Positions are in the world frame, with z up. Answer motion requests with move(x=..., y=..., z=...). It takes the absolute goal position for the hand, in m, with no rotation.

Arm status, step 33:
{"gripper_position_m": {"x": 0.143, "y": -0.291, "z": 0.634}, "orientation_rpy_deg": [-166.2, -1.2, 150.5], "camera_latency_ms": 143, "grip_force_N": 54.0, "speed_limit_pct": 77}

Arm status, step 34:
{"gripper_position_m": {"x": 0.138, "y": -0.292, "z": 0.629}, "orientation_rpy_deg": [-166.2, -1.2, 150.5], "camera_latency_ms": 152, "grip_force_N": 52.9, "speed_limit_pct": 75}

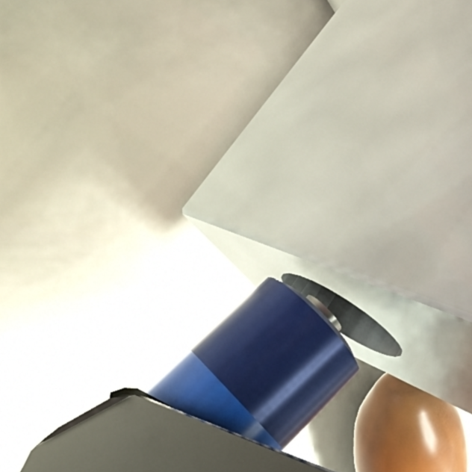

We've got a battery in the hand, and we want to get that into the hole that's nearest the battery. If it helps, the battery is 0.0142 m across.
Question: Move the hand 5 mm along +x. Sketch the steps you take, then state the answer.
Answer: Now at {"x": 0.138, "y": -0.292, "z": 0.629}
Move by {"x": 0.005, "y": 0.000, "z": 0.000}
x: 0.138 + 0.005 = 0.143
y: -0.292 + 0.000 = -0.292
z: 0.629 + 0.000 = 0.629
=> move(x=0.143, y=-0.292, z=0.629)

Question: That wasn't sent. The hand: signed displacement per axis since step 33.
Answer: {"x": -0.005, "y": -0.001, "z": -0.005}

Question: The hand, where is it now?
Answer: {"x": 0.138, "y": -0.292, "z": 0.629}
